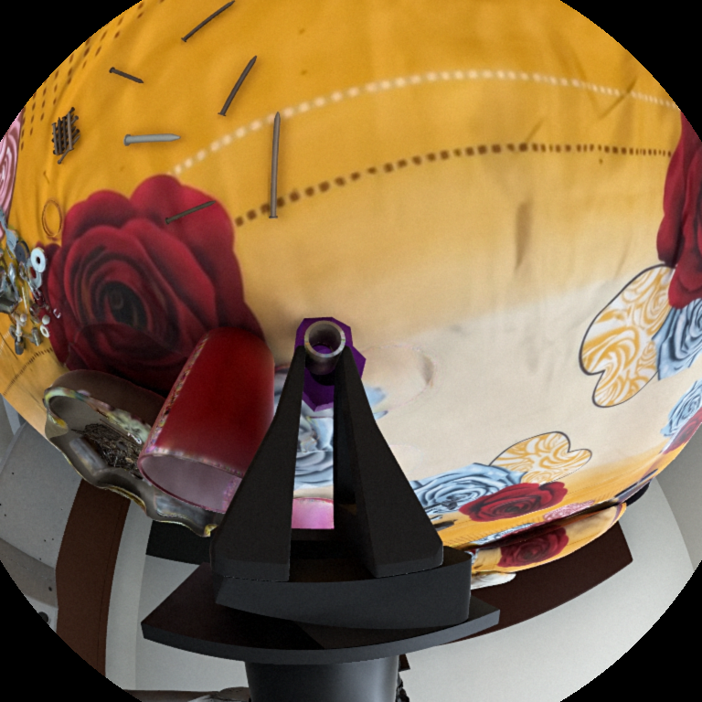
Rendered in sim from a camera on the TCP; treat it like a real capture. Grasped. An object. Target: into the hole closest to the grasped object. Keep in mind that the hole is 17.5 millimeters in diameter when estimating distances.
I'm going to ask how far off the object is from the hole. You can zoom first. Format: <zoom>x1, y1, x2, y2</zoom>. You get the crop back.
<zoom>260, 300, 370, 410</zoom>
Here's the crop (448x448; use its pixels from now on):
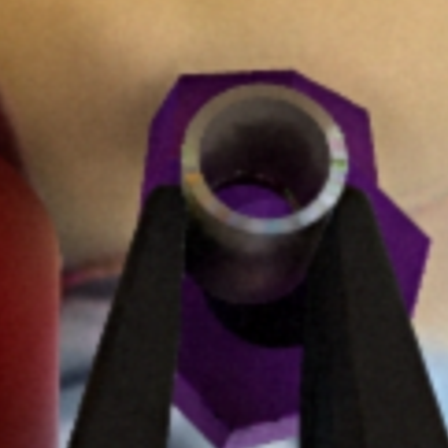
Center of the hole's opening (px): [277, 272]
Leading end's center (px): [246, 237]
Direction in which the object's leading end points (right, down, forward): [-0.18, 0.38, 0.91]
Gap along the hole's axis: 10.5 mm
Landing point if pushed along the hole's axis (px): [240, 264]
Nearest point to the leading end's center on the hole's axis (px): [286, 246]

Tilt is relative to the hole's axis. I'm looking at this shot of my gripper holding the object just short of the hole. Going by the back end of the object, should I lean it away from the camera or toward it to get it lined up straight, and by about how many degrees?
Toward the camera, 4°
